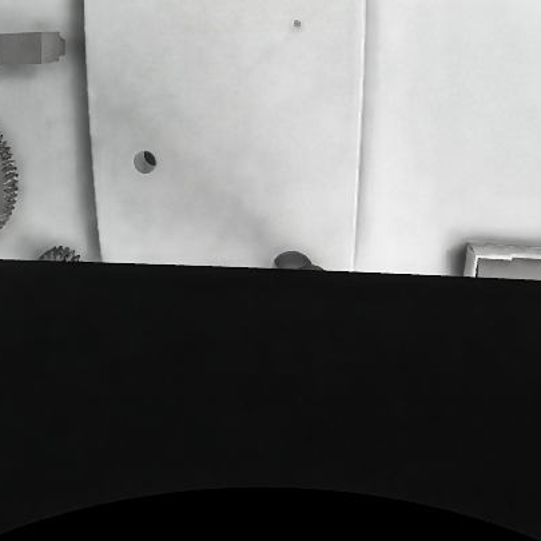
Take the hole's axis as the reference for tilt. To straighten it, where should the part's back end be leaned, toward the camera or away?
It should be leaned away from the camera.
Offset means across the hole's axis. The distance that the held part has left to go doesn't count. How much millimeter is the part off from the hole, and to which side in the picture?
8 mm to the right
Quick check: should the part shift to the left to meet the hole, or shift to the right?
It should shift to the left.
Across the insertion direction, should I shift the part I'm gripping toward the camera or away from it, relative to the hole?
I should shift it toward the camera.
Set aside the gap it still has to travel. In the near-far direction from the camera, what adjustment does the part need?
Move it nearer the camera.
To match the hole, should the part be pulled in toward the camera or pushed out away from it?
Pulled in
